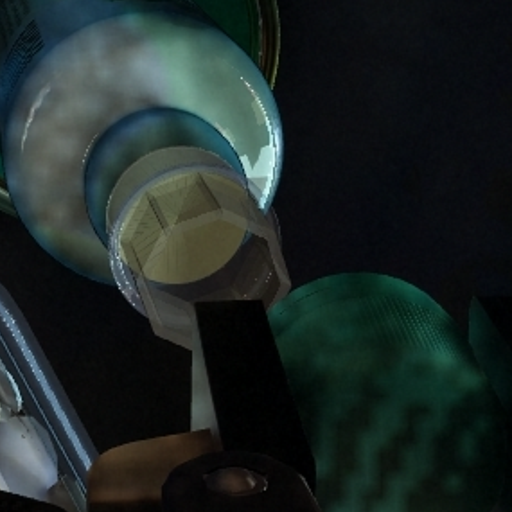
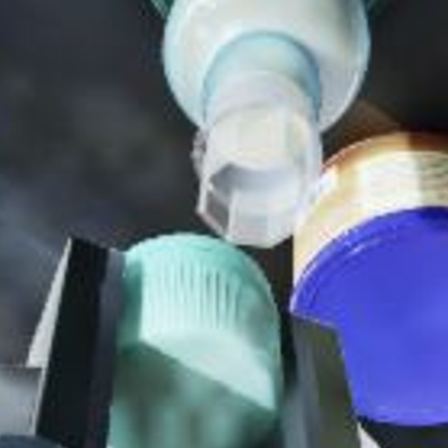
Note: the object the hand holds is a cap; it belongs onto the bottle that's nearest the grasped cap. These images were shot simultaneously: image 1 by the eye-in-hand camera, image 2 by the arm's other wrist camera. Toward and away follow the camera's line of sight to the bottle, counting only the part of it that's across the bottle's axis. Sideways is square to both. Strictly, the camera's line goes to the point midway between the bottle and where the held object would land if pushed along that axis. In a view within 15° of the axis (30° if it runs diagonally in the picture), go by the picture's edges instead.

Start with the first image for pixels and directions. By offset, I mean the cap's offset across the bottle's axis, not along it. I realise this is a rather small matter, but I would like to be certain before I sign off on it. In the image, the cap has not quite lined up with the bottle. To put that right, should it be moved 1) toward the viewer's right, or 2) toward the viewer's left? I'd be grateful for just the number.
2
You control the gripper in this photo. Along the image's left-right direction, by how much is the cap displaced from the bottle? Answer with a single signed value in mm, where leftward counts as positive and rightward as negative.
-8.4 mm
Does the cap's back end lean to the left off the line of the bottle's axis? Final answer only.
Yes
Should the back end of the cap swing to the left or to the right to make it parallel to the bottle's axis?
Right
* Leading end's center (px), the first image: (350, 375)
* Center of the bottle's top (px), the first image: (214, 283)
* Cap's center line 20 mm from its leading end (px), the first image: (386, 461)
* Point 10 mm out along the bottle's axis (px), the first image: (228, 310)
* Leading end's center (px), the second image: (184, 307)
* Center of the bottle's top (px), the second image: (254, 199)
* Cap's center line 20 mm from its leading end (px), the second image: (183, 405)
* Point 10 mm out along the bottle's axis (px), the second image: (252, 230)
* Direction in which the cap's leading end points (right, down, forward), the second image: [0.03, -0.58, 0.81]
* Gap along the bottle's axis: 0.0349 m
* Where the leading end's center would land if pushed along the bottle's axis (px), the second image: (204, 185)
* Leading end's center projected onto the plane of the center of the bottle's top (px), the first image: (282, 272)
